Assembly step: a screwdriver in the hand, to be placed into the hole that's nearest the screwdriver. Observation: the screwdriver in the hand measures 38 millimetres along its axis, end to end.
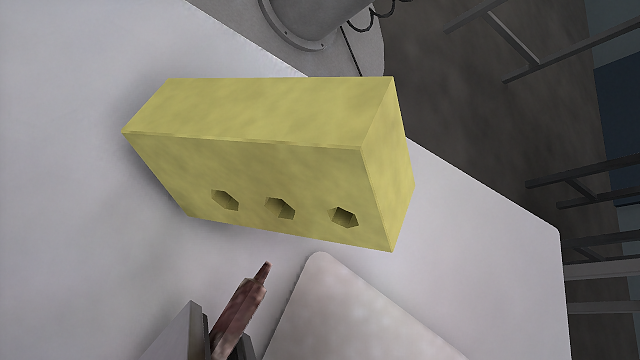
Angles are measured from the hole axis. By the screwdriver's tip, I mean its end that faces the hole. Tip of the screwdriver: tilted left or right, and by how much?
Right by 4°
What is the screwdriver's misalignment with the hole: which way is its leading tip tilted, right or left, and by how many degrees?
Right, 4 degrees
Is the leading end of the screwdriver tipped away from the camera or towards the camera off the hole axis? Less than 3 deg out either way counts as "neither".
towards
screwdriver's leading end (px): [269, 262]
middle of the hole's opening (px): [279, 208]
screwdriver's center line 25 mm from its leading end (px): [218, 345]
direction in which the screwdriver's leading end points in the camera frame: [0.49, -0.80, 0.35]
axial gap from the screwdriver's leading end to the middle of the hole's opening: 0.0168 m
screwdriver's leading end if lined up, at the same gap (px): [254, 255]
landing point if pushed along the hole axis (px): [293, 215]
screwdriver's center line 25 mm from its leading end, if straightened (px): [226, 347]
